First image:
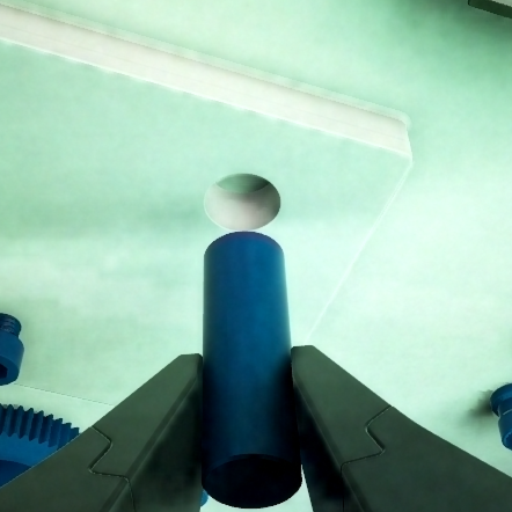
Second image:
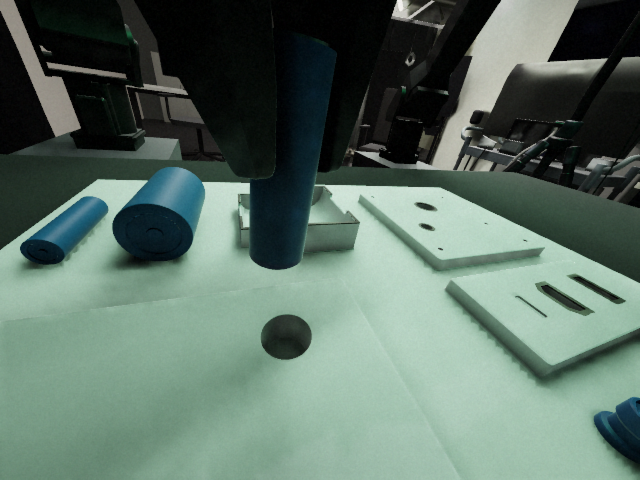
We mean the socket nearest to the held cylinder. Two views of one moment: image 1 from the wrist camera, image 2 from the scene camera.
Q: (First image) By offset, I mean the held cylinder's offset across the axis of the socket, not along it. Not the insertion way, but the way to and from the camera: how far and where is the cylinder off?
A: 9.4 mm too close to the camera

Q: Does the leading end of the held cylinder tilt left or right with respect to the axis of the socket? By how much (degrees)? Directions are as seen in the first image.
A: 1.3° left

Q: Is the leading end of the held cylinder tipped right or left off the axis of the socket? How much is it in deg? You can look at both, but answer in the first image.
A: 1.3° left

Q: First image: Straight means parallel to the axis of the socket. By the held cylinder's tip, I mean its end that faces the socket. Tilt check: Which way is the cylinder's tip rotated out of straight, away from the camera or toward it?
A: The tip is rotated 2.0° toward the camera.
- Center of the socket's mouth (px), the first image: (242, 203)
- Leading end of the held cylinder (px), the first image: (243, 258)
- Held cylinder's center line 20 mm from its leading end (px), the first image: (246, 338)
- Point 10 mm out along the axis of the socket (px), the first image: (242, 233)
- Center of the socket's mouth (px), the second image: (286, 334)
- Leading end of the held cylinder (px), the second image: (276, 253)
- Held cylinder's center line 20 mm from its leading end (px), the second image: (282, 190)
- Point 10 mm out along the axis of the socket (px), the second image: (288, 314)
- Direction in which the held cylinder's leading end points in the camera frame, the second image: [-0.17, 0.83, 0.53]
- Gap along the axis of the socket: 27.4 mm
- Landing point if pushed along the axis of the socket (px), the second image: (273, 314)
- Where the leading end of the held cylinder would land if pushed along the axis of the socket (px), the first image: (243, 170)

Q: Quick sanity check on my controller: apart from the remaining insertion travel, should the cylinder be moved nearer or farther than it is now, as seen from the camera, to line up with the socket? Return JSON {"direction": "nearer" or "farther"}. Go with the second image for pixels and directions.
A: {"direction": "nearer"}

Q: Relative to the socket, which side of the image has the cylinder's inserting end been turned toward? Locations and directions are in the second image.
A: Left

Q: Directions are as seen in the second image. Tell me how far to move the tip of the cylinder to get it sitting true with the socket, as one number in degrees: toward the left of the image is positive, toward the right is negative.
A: -2.2°
